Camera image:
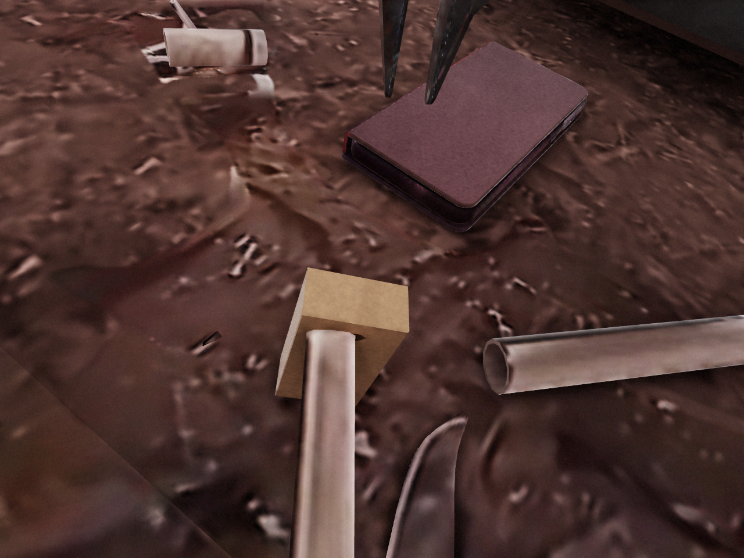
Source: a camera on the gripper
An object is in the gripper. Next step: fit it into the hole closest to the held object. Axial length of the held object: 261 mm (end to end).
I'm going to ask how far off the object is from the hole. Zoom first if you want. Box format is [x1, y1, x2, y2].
[250, 290, 440, 480]
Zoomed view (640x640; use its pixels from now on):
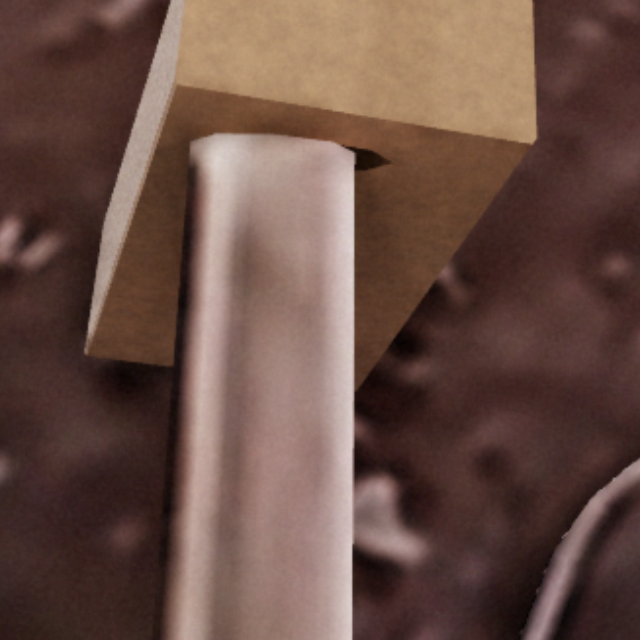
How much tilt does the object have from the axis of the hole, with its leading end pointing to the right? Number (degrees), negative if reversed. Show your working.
Leading end at (273,147)
30 mm back along its center line: (258,498)
If it were straight, that would be at (244,500)
The difference has a component of 14.2 px to the right
At about 13.58 px/mm, that's 14.2 / 13.58 = 1.0 mm
Its rear end leans asin(1.0 / 30) = 2° that way, so its leading end points to the left
Answer: -2
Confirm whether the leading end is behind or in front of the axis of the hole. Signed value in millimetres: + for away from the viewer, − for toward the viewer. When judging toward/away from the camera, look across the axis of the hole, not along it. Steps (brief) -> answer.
Leading end at (273,147), hole at (307,155)
Gap along the axis ≈ 0.6 mm
Pushed straight in, it lands at (273,140)
Its miss has a component of 12.4 px toward the viewer
Scale that way ≈ 5.81 px/mm
Offset = 12.4 / 5.81 = 2.1 mm
Answer: -2.1
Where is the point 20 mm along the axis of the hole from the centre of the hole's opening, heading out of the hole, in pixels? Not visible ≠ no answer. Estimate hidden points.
(292,376)
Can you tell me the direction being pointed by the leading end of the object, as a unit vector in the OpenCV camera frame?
[-0.02, -0.79, 0.61]
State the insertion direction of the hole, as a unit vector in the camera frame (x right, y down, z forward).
[0.02, -0.80, 0.60]
